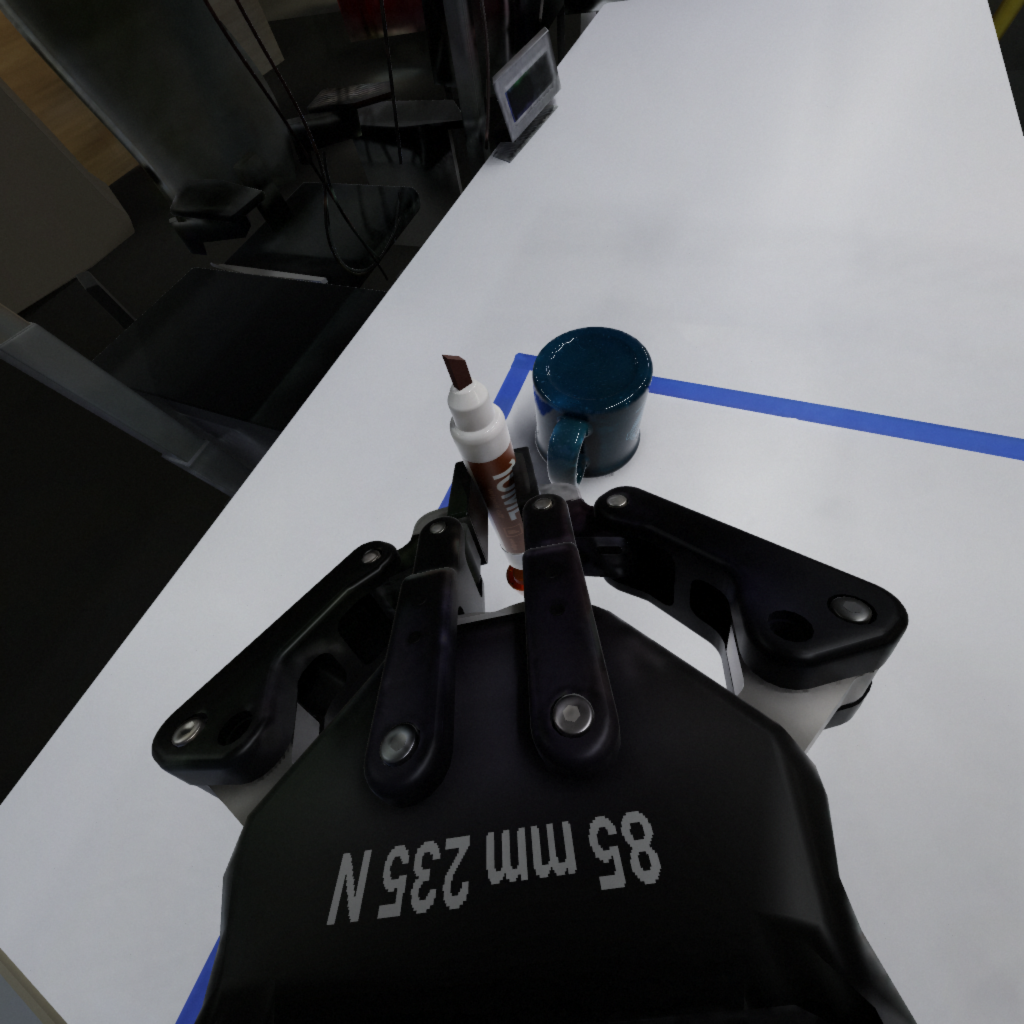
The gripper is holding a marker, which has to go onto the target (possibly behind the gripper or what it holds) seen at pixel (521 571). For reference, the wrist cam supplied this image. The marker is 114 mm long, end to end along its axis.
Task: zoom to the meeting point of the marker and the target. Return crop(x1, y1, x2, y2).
crop(470, 520, 570, 620)
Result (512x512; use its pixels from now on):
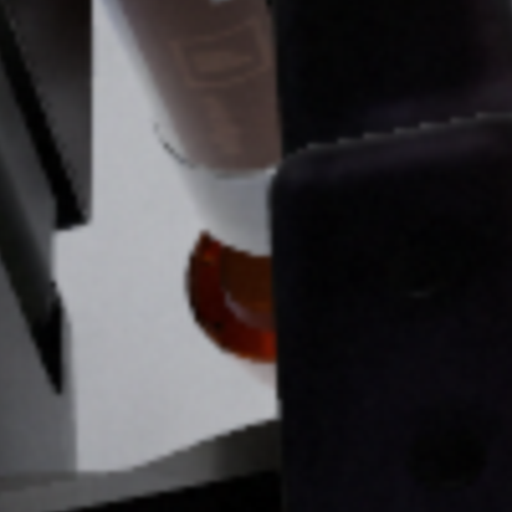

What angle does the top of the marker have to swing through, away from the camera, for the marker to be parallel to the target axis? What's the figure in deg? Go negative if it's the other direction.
-8

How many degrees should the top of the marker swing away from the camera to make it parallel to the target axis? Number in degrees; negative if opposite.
-8

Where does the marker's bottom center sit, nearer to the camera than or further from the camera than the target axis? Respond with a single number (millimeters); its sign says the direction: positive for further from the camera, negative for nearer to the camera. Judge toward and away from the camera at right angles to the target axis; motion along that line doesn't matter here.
+2.1

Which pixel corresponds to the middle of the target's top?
(264, 262)

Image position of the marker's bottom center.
(274, 172)

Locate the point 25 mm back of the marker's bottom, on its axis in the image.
(229, 44)

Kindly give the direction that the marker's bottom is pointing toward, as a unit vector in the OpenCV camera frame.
[0.19, 0.54, 0.82]

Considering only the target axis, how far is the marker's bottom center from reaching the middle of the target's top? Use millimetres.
18.7 mm

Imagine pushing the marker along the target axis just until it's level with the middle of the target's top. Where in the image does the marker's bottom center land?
(294, 230)

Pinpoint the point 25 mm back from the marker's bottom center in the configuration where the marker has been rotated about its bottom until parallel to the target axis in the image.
(240, 75)

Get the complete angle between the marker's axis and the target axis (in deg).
8 degrees

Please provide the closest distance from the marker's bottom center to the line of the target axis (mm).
4.7 mm
